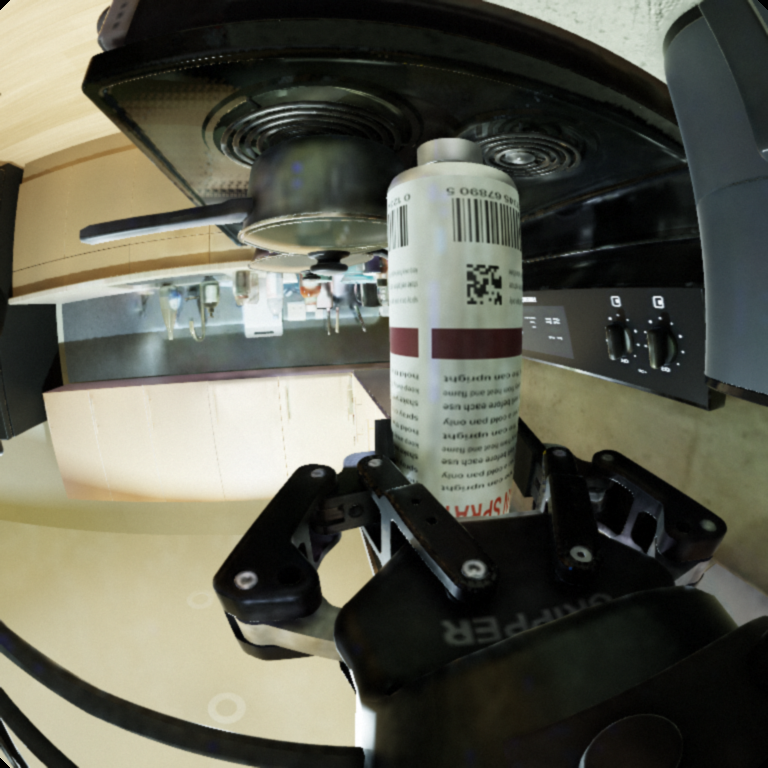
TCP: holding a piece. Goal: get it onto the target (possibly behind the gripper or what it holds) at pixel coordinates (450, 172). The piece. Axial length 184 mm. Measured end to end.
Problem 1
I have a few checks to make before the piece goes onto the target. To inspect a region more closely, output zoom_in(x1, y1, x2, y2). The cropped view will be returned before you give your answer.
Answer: zoom_in(280, 120, 560, 400)
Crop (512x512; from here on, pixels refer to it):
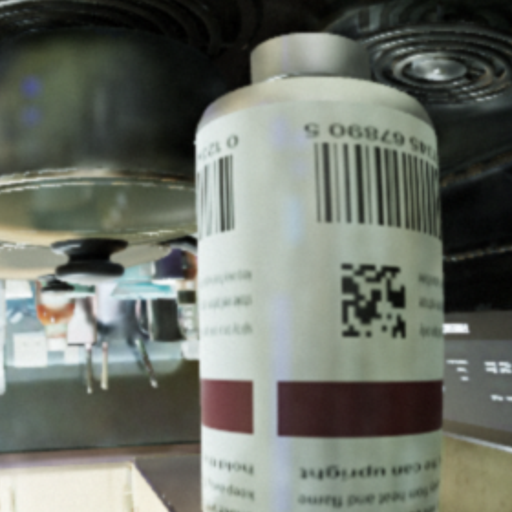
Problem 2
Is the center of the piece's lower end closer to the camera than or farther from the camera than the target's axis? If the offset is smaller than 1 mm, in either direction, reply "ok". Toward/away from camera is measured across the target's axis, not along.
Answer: Farther
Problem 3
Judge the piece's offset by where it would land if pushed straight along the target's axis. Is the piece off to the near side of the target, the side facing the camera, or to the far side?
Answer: far
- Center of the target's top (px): (312, 95)
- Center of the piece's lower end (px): (314, 117)
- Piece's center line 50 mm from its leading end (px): (321, 336)
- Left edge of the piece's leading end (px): (202, 122)
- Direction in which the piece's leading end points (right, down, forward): [-0.02, -0.98, -0.19]
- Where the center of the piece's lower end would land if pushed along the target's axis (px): (313, 102)
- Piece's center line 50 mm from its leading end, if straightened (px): (321, 336)
